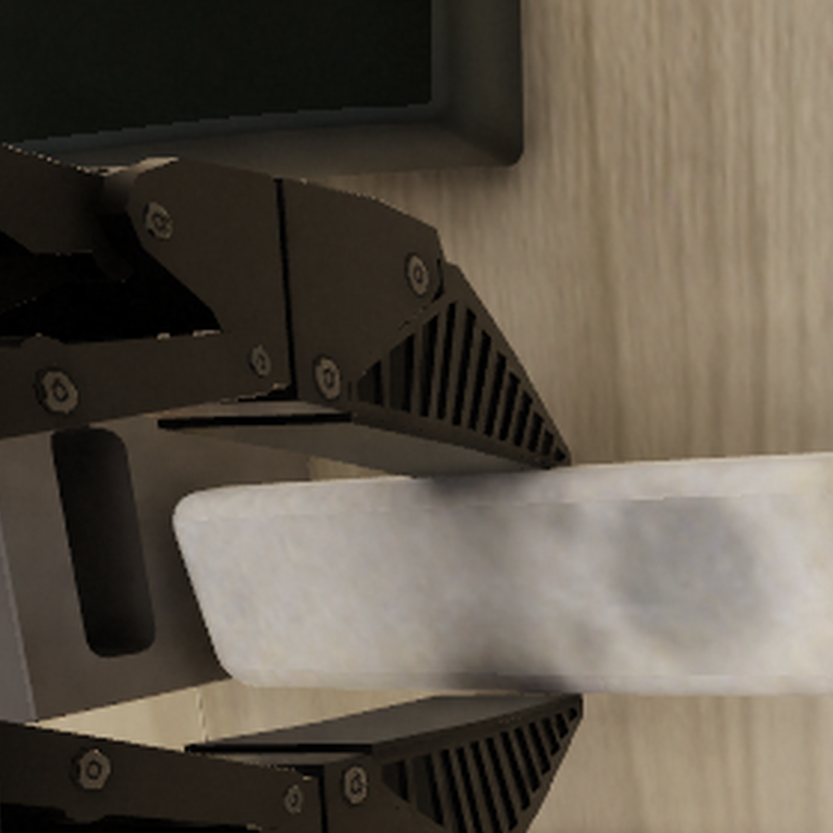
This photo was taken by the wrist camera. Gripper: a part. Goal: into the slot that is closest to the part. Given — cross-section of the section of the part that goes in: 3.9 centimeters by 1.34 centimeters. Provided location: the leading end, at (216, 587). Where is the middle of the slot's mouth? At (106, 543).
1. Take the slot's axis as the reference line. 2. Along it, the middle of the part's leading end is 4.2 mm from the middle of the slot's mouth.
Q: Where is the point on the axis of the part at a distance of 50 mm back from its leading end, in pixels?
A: (415, 583)
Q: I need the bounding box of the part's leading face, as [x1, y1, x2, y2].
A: [168, 503, 259, 667]
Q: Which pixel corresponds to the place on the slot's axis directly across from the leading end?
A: (126, 542)
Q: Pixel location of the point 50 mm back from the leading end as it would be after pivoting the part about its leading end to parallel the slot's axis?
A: (450, 581)
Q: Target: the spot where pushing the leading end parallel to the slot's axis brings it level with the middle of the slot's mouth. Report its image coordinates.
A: (197, 587)
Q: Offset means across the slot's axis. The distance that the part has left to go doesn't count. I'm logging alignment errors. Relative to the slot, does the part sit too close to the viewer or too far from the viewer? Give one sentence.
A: It sits too far from the viewer.
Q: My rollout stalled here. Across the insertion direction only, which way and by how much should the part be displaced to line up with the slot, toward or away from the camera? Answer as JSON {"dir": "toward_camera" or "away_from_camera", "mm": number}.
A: {"dir": "toward_camera", "mm": 20.0}
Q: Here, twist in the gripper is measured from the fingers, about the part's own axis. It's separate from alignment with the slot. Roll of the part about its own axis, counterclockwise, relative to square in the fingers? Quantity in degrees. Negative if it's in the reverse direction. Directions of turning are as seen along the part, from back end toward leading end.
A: 15
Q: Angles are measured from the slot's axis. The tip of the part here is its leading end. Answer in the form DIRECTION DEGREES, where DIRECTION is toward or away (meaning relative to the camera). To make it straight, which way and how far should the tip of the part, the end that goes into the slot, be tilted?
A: toward 12
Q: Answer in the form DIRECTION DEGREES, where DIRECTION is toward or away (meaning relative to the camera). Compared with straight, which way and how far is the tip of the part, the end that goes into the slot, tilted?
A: away 12
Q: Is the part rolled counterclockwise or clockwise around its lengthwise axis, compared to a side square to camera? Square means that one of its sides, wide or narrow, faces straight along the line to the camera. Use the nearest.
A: counterclockwise
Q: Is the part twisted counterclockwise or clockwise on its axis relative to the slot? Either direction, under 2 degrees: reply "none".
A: counterclockwise
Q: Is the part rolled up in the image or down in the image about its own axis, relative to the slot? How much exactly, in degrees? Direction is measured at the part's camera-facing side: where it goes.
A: down, 10 degrees
